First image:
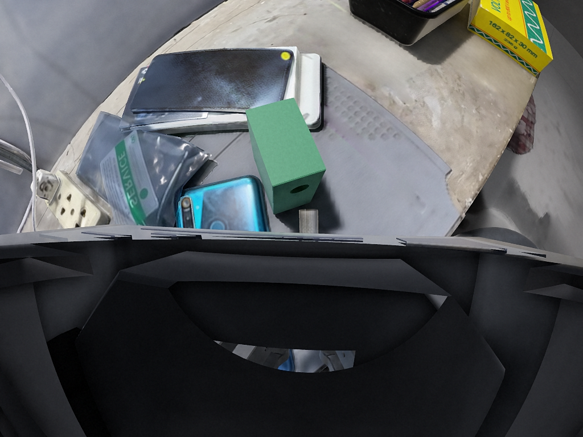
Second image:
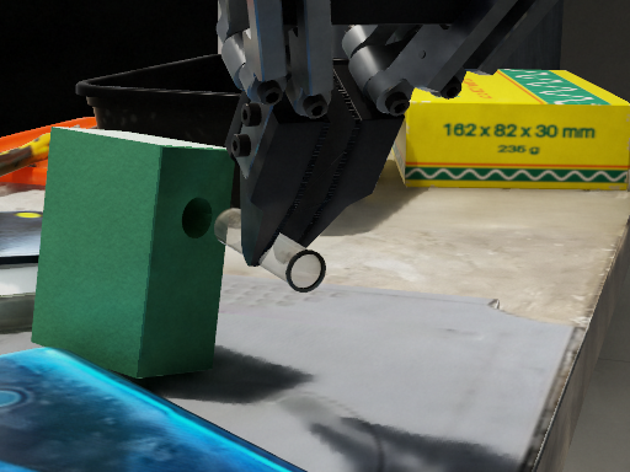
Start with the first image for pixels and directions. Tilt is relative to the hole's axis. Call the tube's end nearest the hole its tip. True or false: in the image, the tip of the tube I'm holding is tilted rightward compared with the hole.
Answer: True
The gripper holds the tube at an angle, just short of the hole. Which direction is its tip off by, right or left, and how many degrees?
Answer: Right, 19 degrees
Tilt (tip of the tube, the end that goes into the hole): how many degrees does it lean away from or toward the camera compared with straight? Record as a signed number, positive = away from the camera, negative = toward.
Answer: -3°
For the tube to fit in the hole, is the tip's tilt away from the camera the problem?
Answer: No
